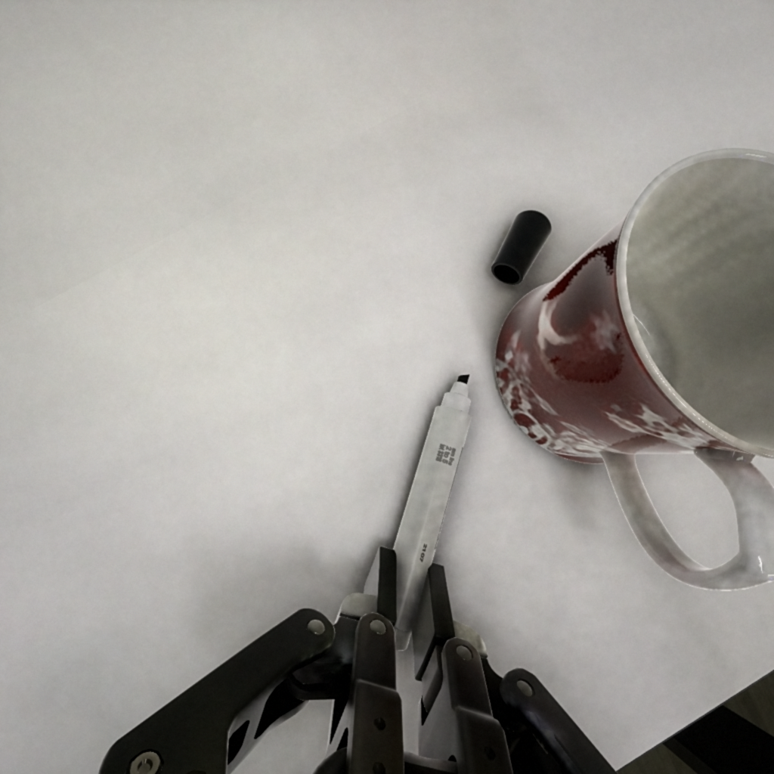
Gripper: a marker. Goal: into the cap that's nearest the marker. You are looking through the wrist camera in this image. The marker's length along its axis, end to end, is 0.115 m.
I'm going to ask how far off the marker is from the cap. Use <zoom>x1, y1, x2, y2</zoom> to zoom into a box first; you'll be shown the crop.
<zoom>380, 260, 600, 480</zoom>
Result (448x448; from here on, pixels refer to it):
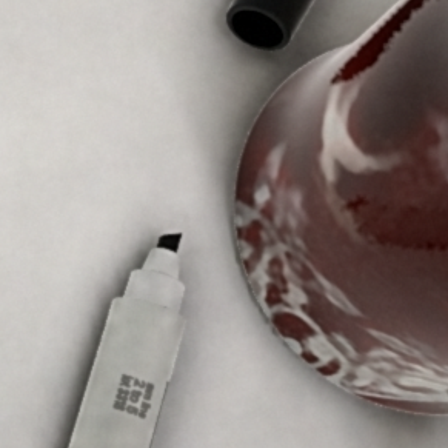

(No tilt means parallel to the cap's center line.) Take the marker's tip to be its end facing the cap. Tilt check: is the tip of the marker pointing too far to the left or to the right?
left

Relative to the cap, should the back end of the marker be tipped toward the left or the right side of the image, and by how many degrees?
Toward the left side, 12 degrees

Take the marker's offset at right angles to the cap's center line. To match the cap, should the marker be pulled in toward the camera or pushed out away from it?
Pulled in

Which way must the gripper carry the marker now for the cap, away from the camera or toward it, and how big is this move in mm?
Toward the camera, 1.3 mm.
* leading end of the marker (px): (174, 231)
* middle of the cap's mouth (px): (257, 28)
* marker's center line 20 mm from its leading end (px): (150, 313)
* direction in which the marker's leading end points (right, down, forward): [0.31, -0.92, 0.25]
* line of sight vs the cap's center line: 57°
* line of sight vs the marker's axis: 71°

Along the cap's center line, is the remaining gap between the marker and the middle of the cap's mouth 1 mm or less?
no
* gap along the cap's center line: 54.7 mm
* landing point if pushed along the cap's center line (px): (278, 42)
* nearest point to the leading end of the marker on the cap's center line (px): (151, 217)
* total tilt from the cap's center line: 12°
